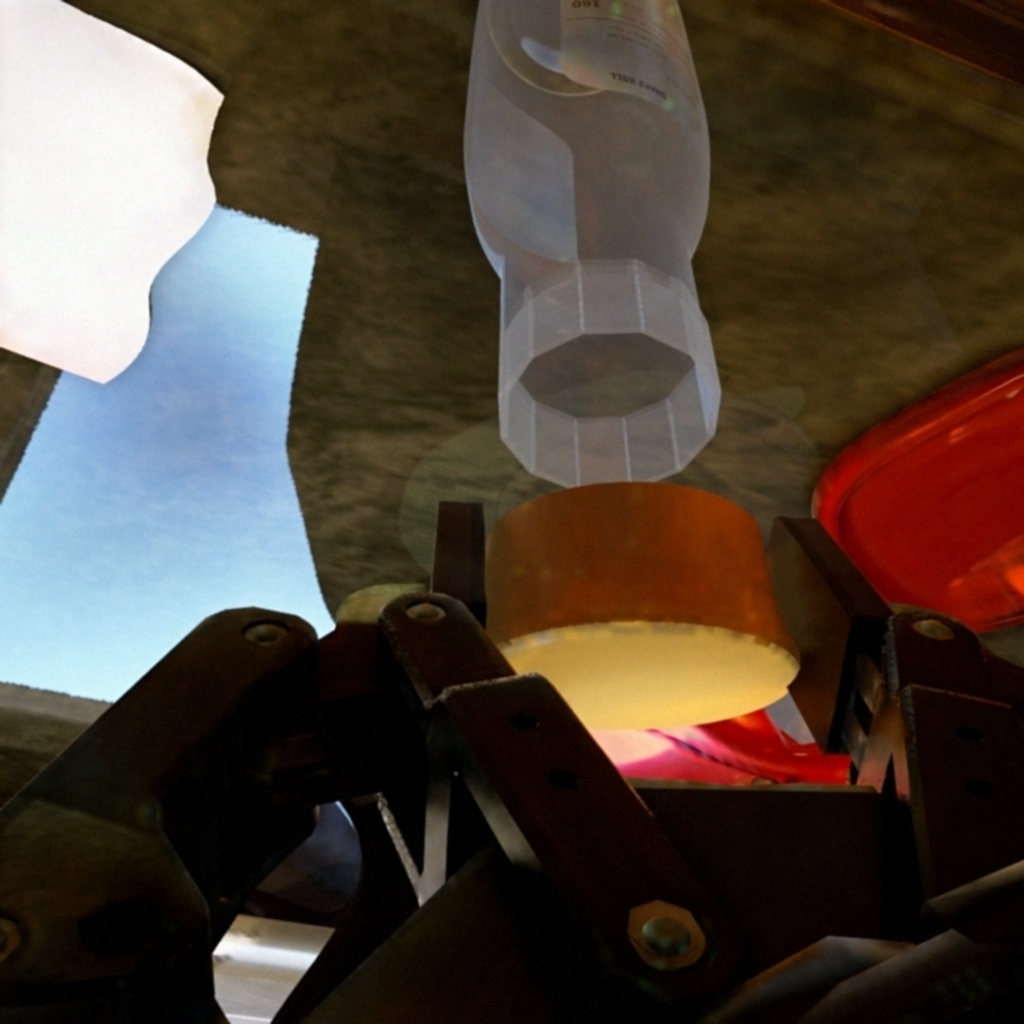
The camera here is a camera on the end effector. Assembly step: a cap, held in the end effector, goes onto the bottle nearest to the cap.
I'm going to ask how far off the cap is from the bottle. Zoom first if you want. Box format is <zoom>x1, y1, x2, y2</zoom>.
<zoom>410, 250, 920, 760</zoom>
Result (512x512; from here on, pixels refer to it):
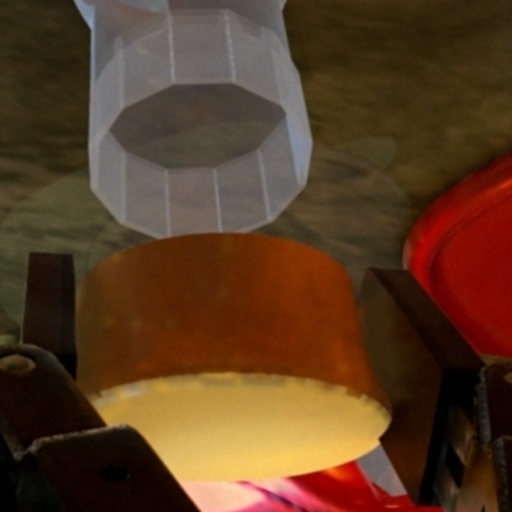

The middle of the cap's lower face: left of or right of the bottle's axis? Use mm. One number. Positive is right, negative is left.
0.4

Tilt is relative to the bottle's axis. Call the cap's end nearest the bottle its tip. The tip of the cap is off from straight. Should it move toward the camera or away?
away

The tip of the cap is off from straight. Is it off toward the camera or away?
toward

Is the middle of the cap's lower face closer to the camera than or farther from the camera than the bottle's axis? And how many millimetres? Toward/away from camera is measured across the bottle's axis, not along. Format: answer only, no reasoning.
farther, 3.5 mm

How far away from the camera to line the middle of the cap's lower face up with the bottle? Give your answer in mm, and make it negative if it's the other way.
-3.5

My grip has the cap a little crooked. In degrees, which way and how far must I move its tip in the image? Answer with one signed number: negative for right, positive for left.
2°

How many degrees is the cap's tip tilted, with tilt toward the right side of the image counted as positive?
2°
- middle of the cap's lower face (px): (213, 298)
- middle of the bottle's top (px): (200, 164)
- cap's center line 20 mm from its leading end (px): (218, 414)
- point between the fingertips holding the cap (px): (210, 307)
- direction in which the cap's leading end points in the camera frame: [0.01, -0.88, 0.47]
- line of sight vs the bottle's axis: 42°
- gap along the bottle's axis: 29.4 mm
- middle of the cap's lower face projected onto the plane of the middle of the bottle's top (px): (203, 178)
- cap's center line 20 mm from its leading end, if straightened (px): (221, 398)
